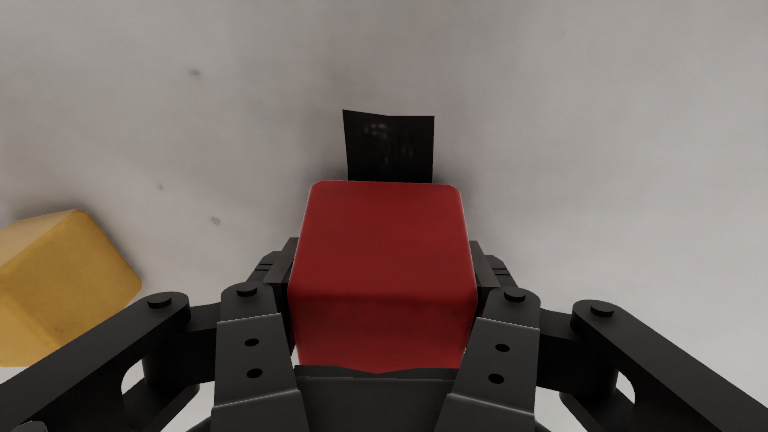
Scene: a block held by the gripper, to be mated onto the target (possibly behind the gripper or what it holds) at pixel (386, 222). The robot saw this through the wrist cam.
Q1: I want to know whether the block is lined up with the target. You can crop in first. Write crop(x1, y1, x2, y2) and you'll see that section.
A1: crop(200, 0, 580, 380)
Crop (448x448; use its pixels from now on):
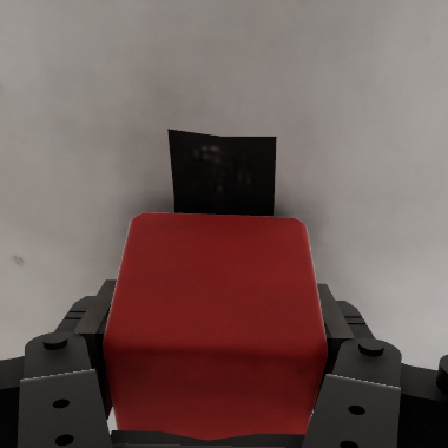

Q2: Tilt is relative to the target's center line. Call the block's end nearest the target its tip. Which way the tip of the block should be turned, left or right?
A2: It should be turned to the right.

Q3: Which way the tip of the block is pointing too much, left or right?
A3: It points too much to the left.

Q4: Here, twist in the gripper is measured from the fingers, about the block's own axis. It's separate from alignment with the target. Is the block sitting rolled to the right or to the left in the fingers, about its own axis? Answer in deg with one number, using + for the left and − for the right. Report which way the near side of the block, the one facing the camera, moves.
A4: -1.4

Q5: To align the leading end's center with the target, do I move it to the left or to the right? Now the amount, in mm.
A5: 0.1 mm left

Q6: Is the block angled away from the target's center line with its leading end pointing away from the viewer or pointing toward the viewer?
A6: Toward

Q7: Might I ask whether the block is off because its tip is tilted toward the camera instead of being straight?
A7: Yes

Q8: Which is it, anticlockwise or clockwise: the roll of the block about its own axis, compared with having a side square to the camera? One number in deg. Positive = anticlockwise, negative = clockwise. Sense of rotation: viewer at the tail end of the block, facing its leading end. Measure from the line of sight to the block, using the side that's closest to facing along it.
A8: -0.6
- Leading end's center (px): (216, 273)
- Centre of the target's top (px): (220, 262)
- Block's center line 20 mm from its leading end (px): (215, 323)
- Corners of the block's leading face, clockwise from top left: (132, 208), (305, 214), (286, 327), (142, 322)
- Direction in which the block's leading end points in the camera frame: [0.02, -0.66, 0.75]
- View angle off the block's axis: 43.5 deg
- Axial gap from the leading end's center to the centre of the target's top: 6.7 mm
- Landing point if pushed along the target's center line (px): (220, 260)
